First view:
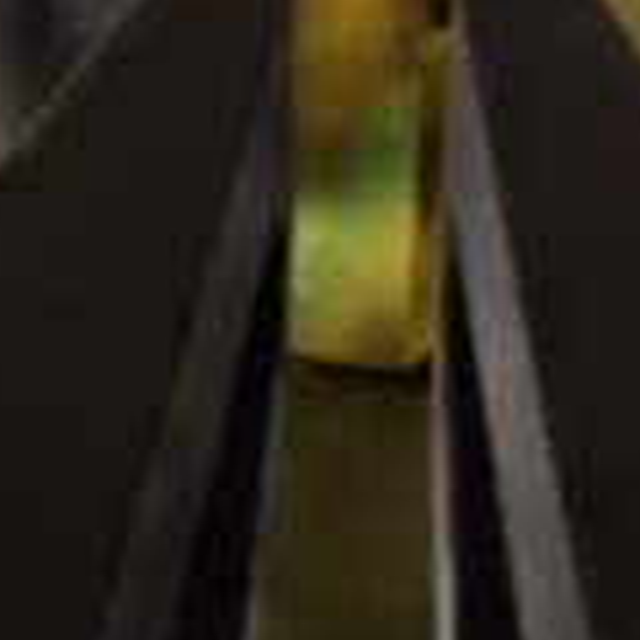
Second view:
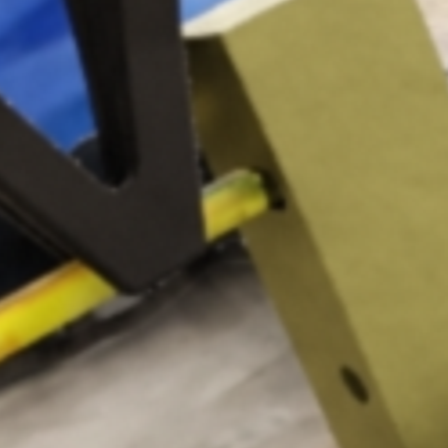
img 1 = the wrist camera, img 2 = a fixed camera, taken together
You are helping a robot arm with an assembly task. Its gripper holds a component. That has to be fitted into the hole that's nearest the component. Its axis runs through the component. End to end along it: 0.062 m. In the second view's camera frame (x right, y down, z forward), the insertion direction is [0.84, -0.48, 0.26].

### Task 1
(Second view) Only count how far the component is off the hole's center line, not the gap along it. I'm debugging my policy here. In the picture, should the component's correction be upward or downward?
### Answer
Downward
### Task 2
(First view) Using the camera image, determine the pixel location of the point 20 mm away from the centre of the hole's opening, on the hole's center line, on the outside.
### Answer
(402, 51)
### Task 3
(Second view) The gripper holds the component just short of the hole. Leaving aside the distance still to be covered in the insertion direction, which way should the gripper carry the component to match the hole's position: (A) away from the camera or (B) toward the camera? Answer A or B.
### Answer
A
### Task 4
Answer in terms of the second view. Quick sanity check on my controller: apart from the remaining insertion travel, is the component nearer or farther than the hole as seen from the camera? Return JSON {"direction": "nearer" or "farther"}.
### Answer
{"direction": "nearer"}
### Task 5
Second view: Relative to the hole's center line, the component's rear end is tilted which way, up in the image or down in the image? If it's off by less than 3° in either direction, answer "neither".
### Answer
neither
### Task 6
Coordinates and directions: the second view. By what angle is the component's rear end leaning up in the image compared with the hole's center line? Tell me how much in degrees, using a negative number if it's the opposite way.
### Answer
1.2
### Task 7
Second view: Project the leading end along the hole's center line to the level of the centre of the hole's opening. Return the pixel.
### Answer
(267, 179)
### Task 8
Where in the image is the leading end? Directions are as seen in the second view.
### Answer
(256, 185)
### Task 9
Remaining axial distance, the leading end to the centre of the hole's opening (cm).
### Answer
0.20 cm
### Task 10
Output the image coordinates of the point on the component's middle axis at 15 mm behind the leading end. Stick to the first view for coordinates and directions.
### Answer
(367, 126)
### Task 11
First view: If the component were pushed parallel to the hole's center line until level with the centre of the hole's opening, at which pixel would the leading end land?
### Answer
(359, 350)
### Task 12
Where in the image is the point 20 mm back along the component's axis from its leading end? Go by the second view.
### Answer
(148, 246)
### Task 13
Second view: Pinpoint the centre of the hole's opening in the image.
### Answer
(268, 189)
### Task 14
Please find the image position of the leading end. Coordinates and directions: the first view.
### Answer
(360, 326)
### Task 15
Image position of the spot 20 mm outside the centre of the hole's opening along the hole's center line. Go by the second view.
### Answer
(162, 252)
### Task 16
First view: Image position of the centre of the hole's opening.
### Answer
(392, 326)
